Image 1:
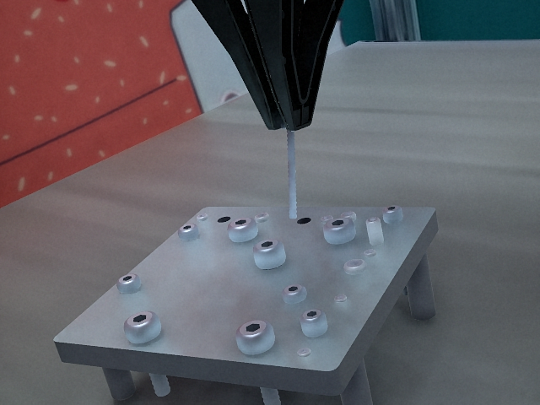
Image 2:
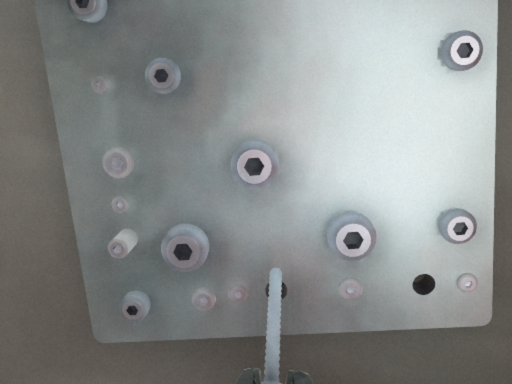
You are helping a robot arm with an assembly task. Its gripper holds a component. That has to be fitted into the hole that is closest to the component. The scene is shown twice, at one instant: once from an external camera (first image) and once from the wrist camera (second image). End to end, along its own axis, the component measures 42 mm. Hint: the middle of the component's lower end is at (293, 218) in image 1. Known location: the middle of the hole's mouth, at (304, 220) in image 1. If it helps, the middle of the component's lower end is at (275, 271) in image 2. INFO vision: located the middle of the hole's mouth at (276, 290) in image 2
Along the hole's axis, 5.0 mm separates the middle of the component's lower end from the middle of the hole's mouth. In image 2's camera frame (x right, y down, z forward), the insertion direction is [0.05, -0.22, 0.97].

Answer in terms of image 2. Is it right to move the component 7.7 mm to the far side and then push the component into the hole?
Not yet. Swing the component's rear end 18° to the near side, pivoting on its leading end. Then make that move, and slide it straight in.

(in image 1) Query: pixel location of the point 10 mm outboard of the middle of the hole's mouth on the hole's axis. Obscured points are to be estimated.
(299, 199)

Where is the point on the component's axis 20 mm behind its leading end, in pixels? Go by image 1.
(291, 170)

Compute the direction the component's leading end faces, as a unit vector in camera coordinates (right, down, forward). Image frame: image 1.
[0.03, 0.99, 0.13]

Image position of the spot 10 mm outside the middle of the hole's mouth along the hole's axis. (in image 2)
(275, 306)

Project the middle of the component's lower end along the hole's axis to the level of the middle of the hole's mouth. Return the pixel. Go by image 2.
(276, 264)

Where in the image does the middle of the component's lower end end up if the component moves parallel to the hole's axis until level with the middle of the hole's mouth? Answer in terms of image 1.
(295, 229)

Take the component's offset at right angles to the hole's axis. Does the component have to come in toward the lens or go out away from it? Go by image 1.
out

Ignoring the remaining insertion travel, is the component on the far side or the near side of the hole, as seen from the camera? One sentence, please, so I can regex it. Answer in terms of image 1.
It is on the near side.

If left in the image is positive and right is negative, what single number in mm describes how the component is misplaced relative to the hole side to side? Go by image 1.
+4.2 mm

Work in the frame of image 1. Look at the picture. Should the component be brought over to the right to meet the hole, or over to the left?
right
